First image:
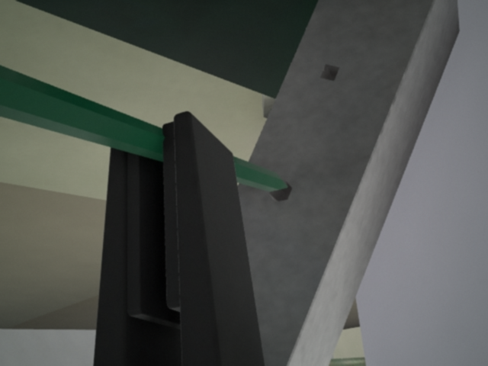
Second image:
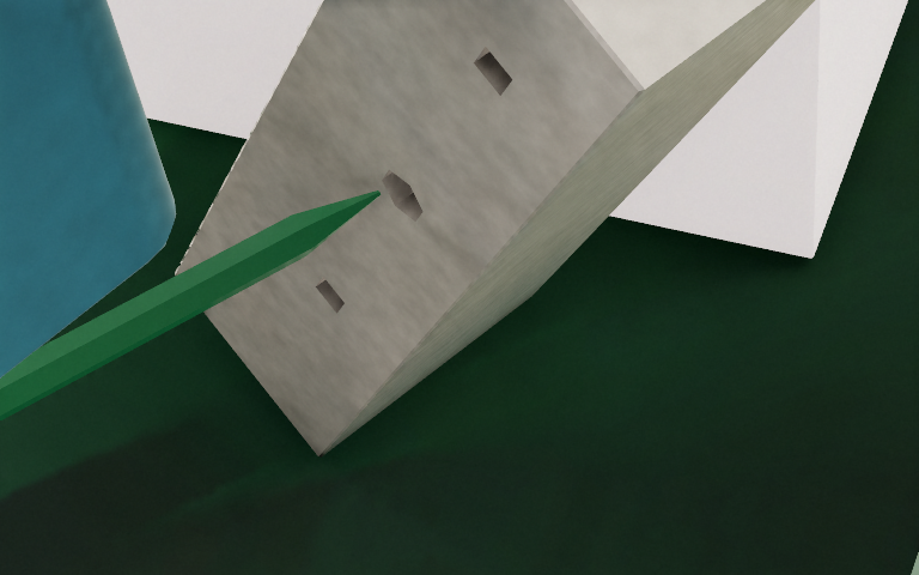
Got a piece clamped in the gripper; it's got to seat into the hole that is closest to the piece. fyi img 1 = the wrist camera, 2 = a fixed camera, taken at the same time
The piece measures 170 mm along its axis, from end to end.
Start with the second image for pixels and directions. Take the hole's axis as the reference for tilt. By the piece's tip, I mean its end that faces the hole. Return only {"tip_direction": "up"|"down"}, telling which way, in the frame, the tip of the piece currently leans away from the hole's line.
{"tip_direction": "down"}
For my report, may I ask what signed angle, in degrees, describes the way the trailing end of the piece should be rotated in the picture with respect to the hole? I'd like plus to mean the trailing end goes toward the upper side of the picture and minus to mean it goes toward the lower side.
-6°
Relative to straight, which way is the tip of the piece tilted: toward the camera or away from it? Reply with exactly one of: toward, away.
away
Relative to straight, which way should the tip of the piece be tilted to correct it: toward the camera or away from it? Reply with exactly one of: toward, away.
toward
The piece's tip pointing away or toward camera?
away
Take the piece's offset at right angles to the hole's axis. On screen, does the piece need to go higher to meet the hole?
No
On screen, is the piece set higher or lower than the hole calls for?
higher
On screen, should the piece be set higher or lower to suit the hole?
lower
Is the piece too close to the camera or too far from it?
Too far
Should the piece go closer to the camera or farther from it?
Closer
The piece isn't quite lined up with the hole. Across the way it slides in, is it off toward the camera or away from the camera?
away
